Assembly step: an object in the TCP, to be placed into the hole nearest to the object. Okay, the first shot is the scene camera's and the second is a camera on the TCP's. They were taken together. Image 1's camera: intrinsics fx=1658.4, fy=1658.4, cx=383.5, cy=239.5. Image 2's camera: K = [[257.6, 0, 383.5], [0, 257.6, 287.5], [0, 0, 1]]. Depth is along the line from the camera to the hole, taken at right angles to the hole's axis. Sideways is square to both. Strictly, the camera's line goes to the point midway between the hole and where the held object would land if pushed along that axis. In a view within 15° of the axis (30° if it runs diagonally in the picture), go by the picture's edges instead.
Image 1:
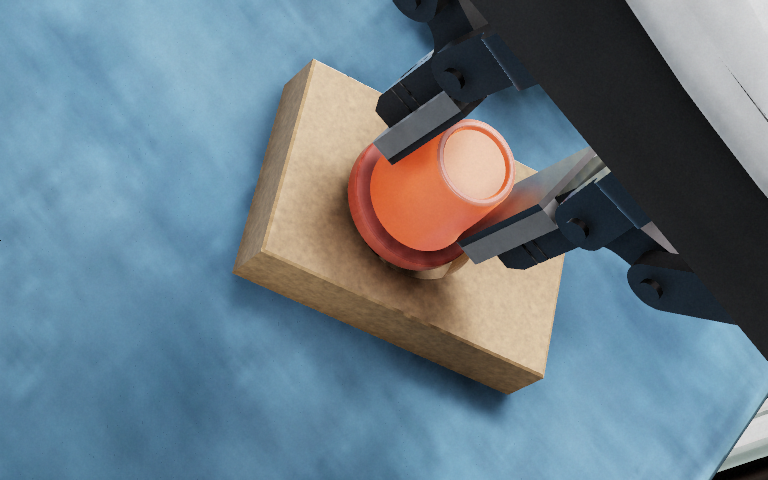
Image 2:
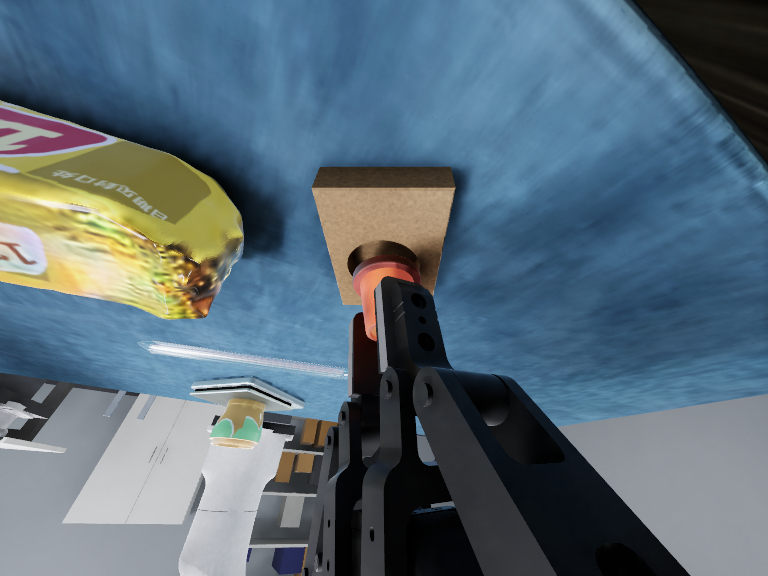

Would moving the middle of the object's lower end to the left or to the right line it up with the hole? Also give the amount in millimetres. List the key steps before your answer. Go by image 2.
Leading end at (386, 277), hole at (383, 267)
Gap along the axis ≈ 3.6 mm
Pushed straight in, it lands at (386, 272)
Its miss has a component of 3.7 px to the right
Scale that way ≈ 1.99 px/mm
Offset = 3.7 / 1.99 = 1.9 mm
Answer: left, 1.9 mm

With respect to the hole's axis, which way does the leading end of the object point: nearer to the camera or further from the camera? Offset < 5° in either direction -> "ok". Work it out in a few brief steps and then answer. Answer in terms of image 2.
Leading end at (386, 277)
10 mm back along its center line: (387, 293)
If it were straight, that would be at (385, 293)
The difference has a component of 0.2 px further from the camera
At about 1.26 px/mm, that's 0.2 / 1.26 = 0.2 mm
Its back end leans asin(0.2 / 10) = 1° that way, so its leading end points nearer to the camera
Answer: ok

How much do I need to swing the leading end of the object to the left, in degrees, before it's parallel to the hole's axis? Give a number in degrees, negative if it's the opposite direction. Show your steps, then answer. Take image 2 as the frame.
Leading end at (386, 277)
10 mm back along its center line: (387, 293)
If it were straight, that would be at (385, 293)
The difference has a component of 1.9 px to the right
At about 2.11 px/mm, that's 1.9 / 2.11 = 0.9 mm
Its back end leans asin(0.9 / 10) = 5° that way, so its leading end points to the left
Answer: -5

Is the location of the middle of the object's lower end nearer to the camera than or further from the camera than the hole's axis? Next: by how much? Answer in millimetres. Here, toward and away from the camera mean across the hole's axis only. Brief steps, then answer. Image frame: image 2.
Image 2: leading end at (386, 277), hole at (383, 267)
Image 1: leading end at (410, 202), hole at (415, 207)
Let g be the gap along the axis, d the offset away from image 2's camera, and s the offset to the right in image 2
s ≈ 1.9 mm
In image 2 it looks 4.8 mm out along the axis: 0.74 g + 0.67 d - 0.01 s = 4.8
In image 1 it looks -0.4 mm out along the axis: 0.62 g - 0.42 d - 0.66 s = -0.4
Solving: g = 3.6 mm, d = 3.2 mm
Answer: further, 3.2 mm
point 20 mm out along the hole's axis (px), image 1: (460, 176)
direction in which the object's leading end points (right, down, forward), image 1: [-0.46, 0.26, 0.85]
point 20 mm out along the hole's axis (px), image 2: (381, 300)
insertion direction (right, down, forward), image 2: [0.05, -0.79, 0.61]
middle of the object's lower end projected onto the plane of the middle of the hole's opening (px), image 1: (402, 207)

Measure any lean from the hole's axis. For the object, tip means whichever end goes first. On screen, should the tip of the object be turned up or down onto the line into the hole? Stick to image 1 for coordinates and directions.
down

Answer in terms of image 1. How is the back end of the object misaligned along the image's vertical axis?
Tilted down

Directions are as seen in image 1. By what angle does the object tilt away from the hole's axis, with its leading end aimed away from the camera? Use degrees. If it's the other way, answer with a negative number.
5

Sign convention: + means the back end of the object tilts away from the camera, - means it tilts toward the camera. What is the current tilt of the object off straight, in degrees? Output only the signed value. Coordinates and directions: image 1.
-5
